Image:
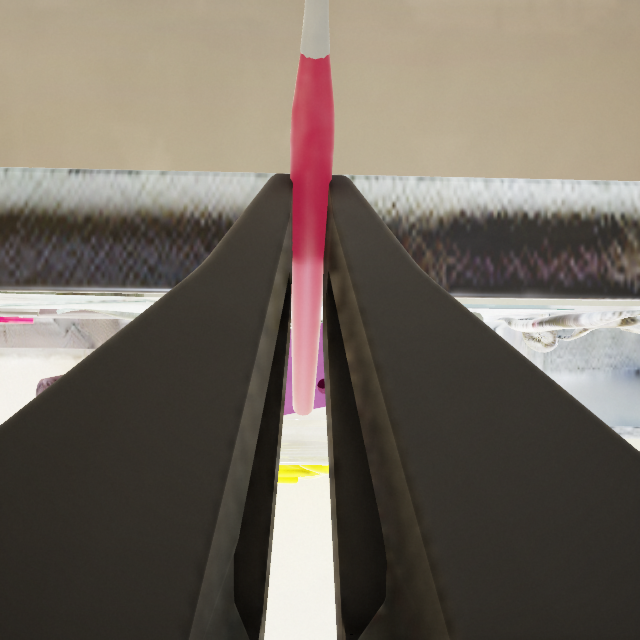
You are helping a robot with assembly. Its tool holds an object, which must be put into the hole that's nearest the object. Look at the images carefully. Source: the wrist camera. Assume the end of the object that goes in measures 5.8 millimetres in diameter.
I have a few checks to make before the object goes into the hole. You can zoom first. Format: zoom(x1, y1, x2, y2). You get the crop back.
zoom(240, 340, 370, 470)
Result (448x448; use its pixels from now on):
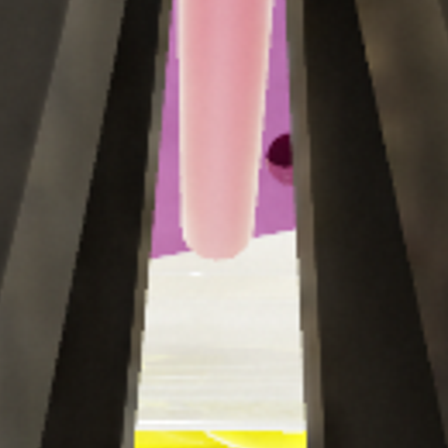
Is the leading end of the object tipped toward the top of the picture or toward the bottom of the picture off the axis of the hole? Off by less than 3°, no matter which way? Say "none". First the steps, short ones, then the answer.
Leading end at [217, 232]
30 mm back along its center line: [224, 32]
If it were straight, that would be at [222, 304]
The difference has a component of 263.3 px toward the top of the picture
At about 16.17 px/mm, that's 263.3 / 16.17 = 16.3 mm
Its back end leans asin(16.3 / 30) = 33° that way, so its leading end points toward the bottom of the picture
Answer: down
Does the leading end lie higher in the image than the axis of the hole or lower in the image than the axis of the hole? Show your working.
Leading end at [217, 232], hole at [293, 159]
Gap along the axis ≈ 76.4 mm
Pushed straight in, it lands at [211, 137]
Its miss has a component of 21.4 px toward the top of the picture
Scale that way ≈ 8.5 px/mm
Offset = 21.4 / 8.5 = 2.5 mm
Answer: higher
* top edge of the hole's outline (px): [293, 131]
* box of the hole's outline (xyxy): [266, 131, 320, 186]
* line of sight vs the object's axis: 25°
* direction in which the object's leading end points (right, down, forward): [-0.04, 0.56, 0.83]
